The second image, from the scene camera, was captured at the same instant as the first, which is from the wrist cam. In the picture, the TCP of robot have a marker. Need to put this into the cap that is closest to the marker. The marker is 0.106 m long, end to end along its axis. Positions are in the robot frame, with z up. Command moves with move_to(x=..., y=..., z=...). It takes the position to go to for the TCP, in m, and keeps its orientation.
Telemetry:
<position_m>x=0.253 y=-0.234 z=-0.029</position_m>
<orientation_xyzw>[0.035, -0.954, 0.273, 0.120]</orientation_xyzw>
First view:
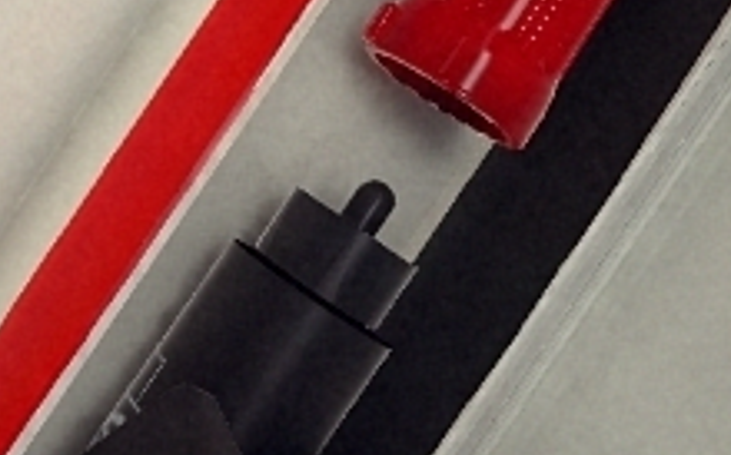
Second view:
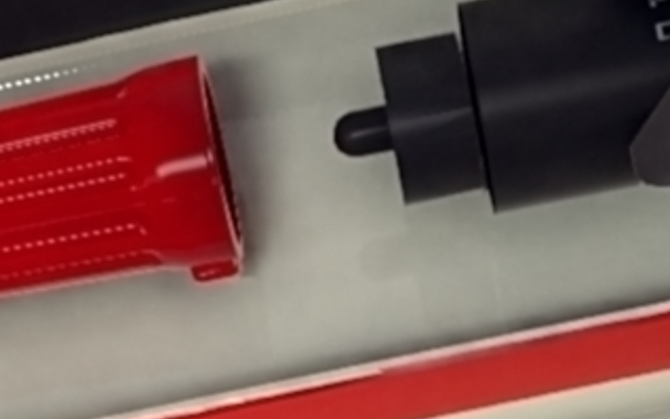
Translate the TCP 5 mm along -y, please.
move_to(x=0.253, y=-0.239, z=-0.029)
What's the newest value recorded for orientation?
[0.035, -0.954, 0.273, 0.120]
